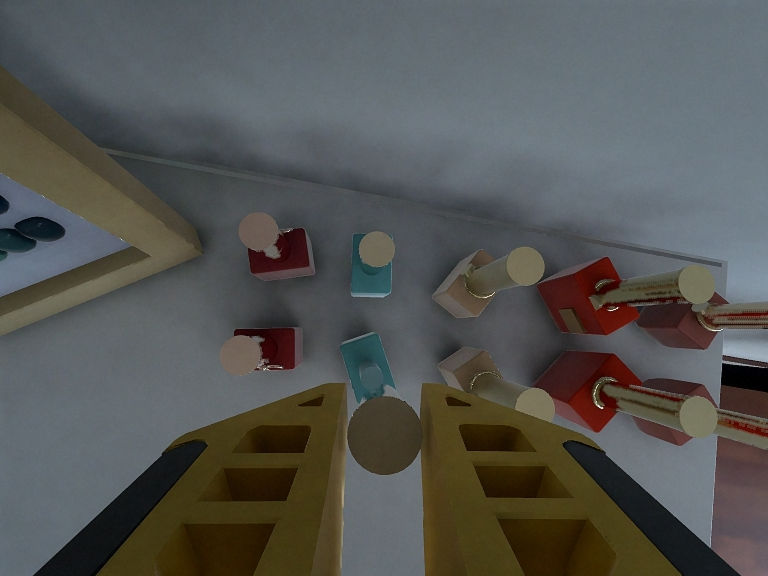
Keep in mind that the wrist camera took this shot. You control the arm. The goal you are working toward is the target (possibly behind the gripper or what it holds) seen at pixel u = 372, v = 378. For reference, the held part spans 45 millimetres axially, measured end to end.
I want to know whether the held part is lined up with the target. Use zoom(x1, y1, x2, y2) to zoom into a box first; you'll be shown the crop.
zoom(340, 340, 440, 440)
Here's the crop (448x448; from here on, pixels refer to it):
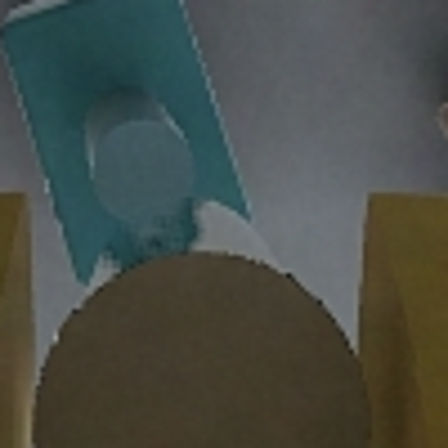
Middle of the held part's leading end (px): [185, 289]
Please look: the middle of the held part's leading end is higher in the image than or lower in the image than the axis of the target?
Lower
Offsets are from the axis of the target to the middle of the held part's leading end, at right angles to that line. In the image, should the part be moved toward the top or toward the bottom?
Top
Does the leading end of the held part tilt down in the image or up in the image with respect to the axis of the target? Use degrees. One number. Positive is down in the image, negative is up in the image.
4
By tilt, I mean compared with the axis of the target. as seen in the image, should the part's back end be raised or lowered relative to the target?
it should be lowered.
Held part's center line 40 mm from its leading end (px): [199, 404]
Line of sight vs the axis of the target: 8 degrees
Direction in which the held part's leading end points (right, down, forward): [-0.02, 0.16, 0.99]
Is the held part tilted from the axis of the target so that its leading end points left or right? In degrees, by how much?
Right, 3 degrees
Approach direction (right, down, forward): [-0.08, 0.10, 0.99]
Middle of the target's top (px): [143, 171]
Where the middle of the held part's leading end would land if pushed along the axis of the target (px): [154, 209]
